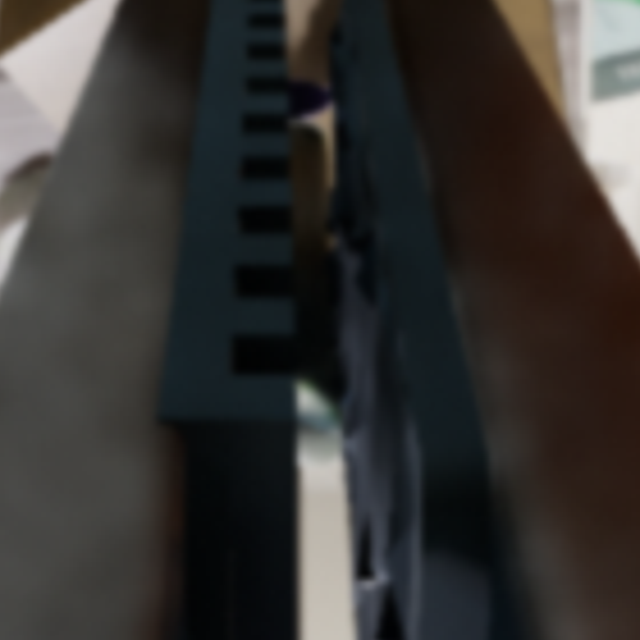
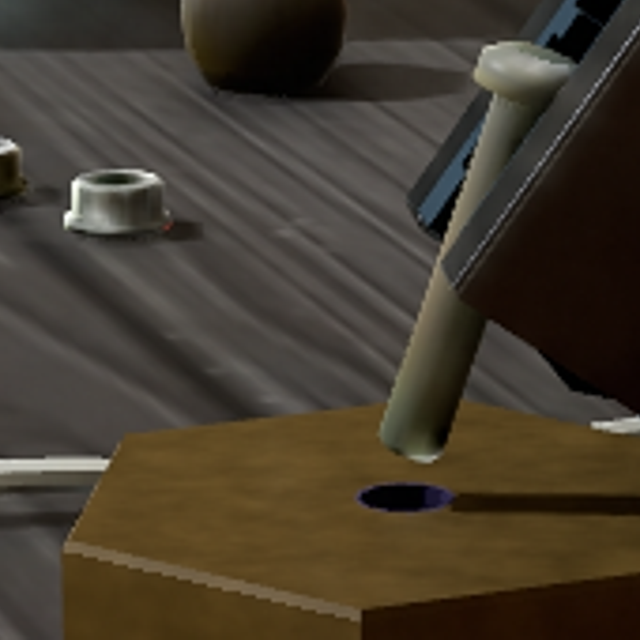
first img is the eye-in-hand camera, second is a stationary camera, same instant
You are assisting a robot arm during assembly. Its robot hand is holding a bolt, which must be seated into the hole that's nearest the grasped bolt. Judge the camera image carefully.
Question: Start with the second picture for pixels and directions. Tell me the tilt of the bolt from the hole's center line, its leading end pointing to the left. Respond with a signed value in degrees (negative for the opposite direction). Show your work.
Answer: Leading end at x=407, y=452
20 mm back along its center line: x=511, y=147
If it were straight, that would be at x=405, y=133
The difference has a component of 105.6 px to the right
At about 16.6 px/mm, that's 105.6 / 16.6 = 6.4 mm
Its rear end leans asin(6.4 / 20) = 19° that way, so its leading end points to the left
So: 19
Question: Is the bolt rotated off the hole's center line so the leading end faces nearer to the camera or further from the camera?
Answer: Nearer
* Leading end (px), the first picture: x=298, y=134
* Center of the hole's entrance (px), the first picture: x=293, y=99
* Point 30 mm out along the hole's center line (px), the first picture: x=296, y=518
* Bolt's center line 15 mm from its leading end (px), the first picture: x=303, y=295
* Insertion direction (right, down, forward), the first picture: [0.02, -0.87, 0.50]
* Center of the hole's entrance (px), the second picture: x=405, y=497
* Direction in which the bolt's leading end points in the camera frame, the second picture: [-0.30, 0.94, 0.16]
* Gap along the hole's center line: 3.0 mm
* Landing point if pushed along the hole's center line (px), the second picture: x=407, y=499
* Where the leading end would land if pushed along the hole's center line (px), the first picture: x=298, y=99
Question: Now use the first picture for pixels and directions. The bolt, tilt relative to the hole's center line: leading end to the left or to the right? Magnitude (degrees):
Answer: 1° left
